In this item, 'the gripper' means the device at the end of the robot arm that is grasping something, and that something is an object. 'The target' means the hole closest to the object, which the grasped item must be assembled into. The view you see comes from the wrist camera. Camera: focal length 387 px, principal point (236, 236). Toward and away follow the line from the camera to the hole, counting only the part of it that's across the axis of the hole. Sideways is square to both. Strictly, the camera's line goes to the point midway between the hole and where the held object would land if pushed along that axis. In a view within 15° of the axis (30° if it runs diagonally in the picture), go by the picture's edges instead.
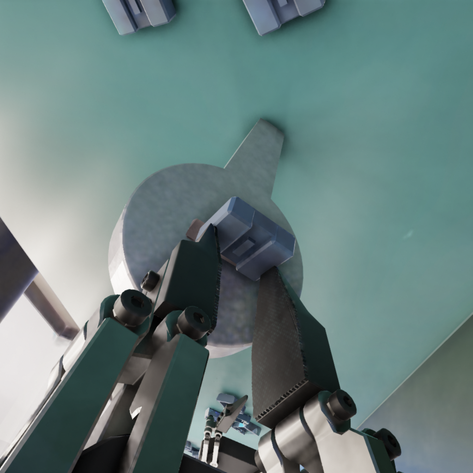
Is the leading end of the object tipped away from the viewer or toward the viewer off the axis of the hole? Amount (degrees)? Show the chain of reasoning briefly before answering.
Leading end at (227, 255)
20 mm back along its center line: (258, 230)
If it were straight, that would be at (252, 232)
The difference has a component of 6.3 px away from the viewer
At about 2.09 px/mm, that's 6.3 / 2.09 = 3.0 mm
Its back end leans asin(3.0 / 20) = 9° that way, so its leading end points toward the viewer
Answer: 9° toward

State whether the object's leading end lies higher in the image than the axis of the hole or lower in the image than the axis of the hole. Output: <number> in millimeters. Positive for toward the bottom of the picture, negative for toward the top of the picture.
4.3

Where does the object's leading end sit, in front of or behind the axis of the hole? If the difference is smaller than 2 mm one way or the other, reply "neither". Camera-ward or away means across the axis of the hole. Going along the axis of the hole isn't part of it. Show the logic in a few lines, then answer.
Leading end at (227, 255), hole at (221, 245)
Gap along the axis ≈ 3.0 mm
Pushed straight in, it lands at (224, 258)
Its miss has a component of 6.9 px toward the viewer
Scale that way ≈ 2.0 px/mm
Offset = 6.9 / 2.0 = 3.4 mm
Answer: In front

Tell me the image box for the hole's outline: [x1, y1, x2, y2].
[184, 216, 256, 274]

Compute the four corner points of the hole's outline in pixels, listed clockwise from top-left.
(194, 216), (256, 254), (249, 274), (184, 236)

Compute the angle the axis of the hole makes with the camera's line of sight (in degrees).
37

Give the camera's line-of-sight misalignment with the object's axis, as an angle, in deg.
45

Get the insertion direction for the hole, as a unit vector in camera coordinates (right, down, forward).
[-0.46, 0.44, 0.77]

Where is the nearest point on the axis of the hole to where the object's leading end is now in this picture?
(225, 242)
